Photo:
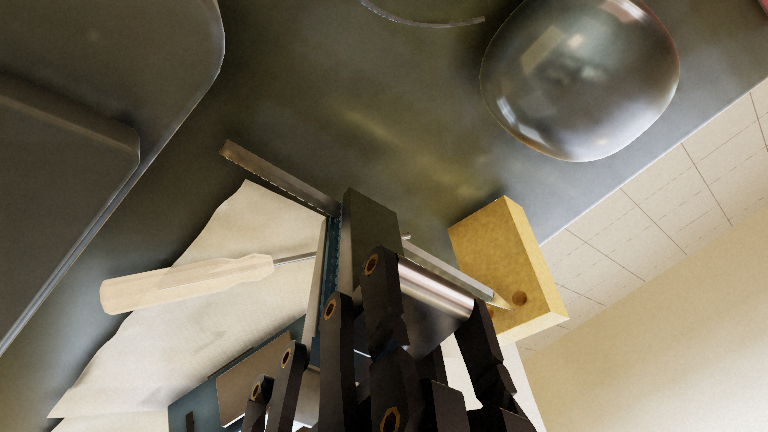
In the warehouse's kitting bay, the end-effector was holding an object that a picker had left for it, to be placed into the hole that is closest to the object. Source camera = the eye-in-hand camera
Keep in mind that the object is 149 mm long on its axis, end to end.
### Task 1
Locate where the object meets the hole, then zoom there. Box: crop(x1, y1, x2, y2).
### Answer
crop(460, 260, 560, 360)
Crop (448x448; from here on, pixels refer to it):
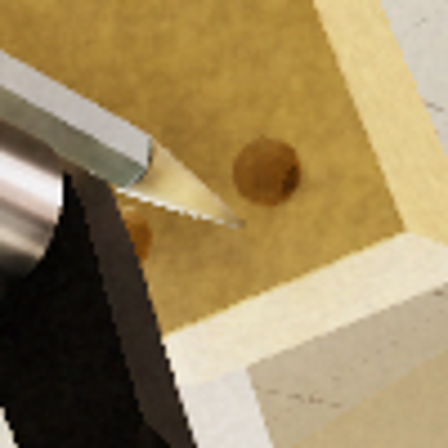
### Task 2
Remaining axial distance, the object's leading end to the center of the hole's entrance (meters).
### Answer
0.0046 m
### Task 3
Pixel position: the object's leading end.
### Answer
(241, 225)
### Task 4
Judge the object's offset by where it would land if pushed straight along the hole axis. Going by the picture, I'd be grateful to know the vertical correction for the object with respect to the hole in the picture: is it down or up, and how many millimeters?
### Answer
Up, 6.2 mm
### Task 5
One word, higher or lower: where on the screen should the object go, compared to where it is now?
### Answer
higher
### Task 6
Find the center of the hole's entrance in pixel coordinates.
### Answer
(266, 172)
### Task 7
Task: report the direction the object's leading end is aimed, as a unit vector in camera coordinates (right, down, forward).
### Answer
[0.82, 0.47, 0.33]
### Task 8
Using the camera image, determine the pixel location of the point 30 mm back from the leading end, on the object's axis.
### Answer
(27, 105)
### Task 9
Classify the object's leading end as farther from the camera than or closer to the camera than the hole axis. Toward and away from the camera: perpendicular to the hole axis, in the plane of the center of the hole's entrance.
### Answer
closer
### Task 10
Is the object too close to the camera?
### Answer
Yes.
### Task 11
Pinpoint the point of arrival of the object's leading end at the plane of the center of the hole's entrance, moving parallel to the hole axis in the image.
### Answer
(261, 232)
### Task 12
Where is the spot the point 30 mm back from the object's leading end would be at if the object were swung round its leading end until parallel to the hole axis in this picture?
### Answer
(95, 174)
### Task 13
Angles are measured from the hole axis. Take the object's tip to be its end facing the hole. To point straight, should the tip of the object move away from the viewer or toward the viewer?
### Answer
away
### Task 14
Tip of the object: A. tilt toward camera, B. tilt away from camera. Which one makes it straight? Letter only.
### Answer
B
